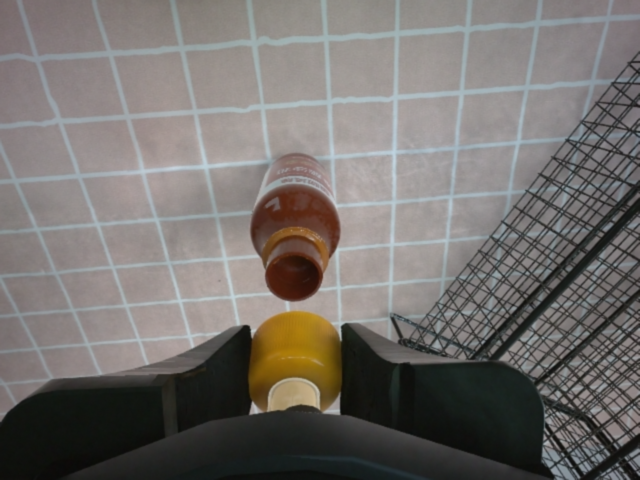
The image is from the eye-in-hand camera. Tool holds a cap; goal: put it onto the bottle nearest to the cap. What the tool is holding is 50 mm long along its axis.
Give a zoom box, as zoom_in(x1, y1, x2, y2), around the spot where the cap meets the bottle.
zoom_in(140, 160, 410, 430)
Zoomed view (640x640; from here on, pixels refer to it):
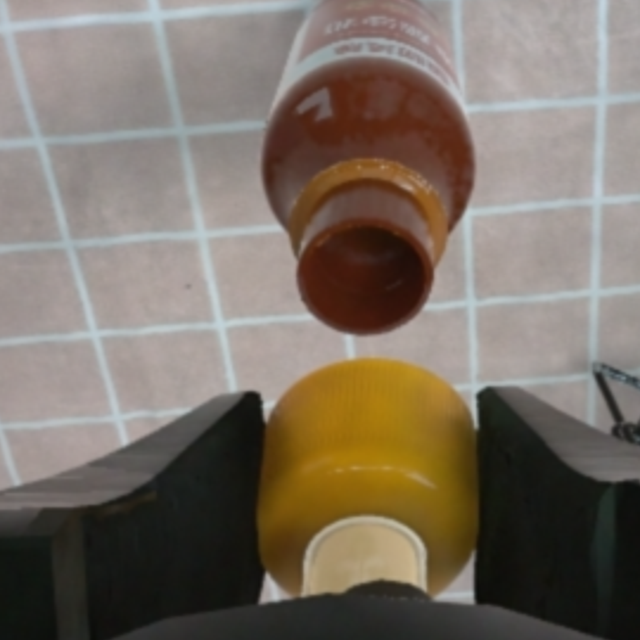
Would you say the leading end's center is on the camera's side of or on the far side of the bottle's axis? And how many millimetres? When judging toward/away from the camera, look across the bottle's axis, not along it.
10.6 mm to the far side
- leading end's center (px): (370, 441)
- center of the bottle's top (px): (365, 279)
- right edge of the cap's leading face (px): (475, 442)
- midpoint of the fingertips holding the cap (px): (370, 464)
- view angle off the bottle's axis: 31°
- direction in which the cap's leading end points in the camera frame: [-0.05, -0.43, 0.90]
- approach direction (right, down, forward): [-0.05, -0.42, 0.91]
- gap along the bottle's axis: 30.0 mm
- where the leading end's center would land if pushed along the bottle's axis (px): (372, 329)
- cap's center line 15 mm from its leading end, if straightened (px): (369, 518)
